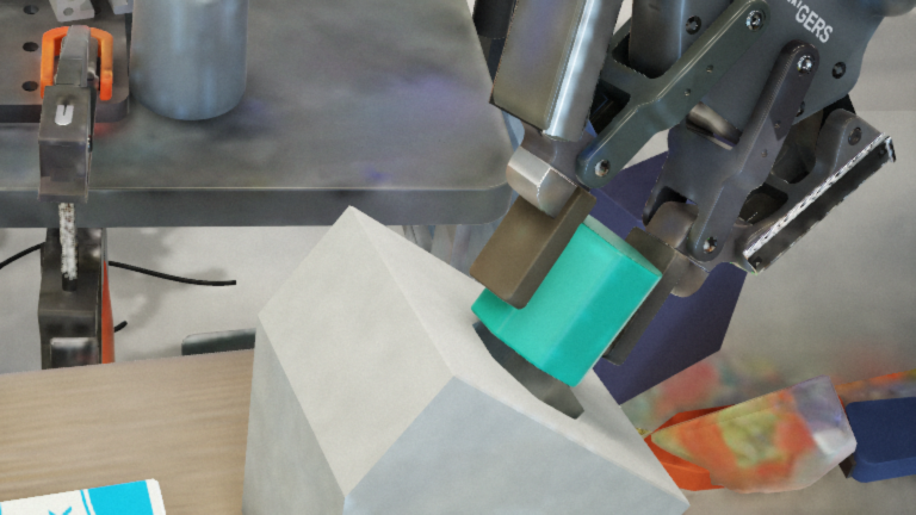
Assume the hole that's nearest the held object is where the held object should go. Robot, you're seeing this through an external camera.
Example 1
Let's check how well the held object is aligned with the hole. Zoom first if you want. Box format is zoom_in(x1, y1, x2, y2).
zoom_in(440, 240, 710, 510)
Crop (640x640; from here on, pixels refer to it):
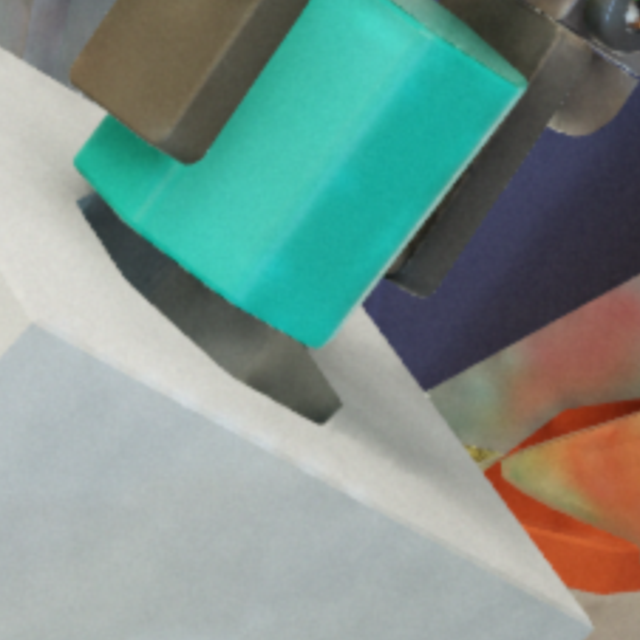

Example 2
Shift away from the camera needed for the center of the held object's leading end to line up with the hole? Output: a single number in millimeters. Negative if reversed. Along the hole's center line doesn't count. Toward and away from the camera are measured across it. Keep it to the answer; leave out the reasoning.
-1.0

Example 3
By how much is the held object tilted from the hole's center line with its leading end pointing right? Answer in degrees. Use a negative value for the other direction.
5

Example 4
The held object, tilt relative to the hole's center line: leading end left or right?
right

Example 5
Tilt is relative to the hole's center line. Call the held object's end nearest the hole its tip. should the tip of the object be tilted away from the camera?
yes

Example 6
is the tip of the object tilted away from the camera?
no

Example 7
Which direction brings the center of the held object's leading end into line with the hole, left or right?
right

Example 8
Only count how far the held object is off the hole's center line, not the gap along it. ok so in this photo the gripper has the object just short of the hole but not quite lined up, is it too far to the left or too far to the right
too far to the left
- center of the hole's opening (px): (211, 304)
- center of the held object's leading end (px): (202, 252)
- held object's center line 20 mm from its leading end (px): (301, 121)
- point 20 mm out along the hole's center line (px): (320, 183)
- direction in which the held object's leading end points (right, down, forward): [-0.59, 0.80, 0.13]
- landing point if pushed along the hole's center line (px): (181, 275)
